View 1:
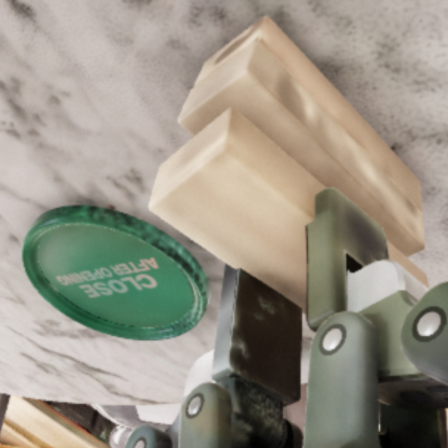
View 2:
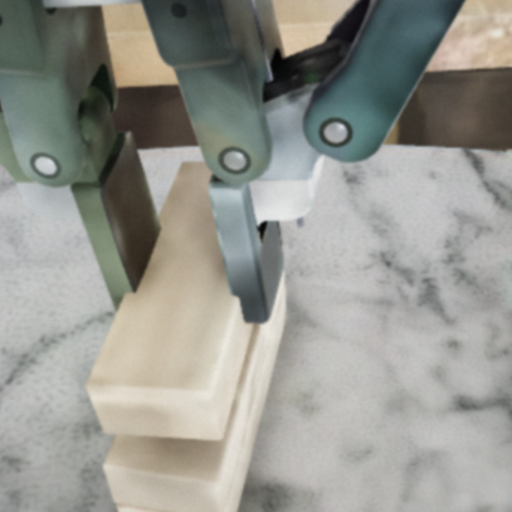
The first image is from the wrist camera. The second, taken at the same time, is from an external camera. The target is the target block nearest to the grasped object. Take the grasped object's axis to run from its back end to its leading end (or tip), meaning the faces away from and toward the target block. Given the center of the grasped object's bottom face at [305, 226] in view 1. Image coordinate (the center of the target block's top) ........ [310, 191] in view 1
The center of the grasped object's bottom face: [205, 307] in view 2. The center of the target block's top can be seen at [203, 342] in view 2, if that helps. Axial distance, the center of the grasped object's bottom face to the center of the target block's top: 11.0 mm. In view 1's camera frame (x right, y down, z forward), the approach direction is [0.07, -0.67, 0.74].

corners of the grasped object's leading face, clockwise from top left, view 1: [158, 165], [231, 104], [427, 273], [358, 310]
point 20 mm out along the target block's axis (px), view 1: [303, 249]
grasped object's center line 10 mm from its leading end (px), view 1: [306, 255]
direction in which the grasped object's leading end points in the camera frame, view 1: [-0.04, -0.64, 0.77]
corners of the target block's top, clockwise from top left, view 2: [191, 231], [285, 242], [218, 486], [99, 468]
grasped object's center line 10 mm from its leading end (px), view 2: [197, 275]
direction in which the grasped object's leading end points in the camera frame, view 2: [0.12, 0.72, 0.69]
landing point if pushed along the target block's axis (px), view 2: [209, 340]
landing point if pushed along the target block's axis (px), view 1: [309, 195]

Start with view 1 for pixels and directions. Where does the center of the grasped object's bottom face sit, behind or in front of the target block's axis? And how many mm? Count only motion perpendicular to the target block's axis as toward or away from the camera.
1.6 mm behind

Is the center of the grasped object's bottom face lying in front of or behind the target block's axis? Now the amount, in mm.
1.6 mm behind

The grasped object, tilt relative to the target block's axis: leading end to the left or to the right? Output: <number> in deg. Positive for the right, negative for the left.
-6

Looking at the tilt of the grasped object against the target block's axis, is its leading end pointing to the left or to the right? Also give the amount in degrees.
6° left

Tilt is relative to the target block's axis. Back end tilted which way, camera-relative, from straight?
Toward the camera.

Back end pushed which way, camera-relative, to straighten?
Away from the camera.

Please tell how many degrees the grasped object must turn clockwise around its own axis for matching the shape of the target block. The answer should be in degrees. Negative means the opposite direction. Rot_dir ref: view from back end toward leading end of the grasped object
1

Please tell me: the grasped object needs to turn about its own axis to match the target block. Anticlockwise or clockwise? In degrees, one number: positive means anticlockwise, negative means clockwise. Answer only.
-1
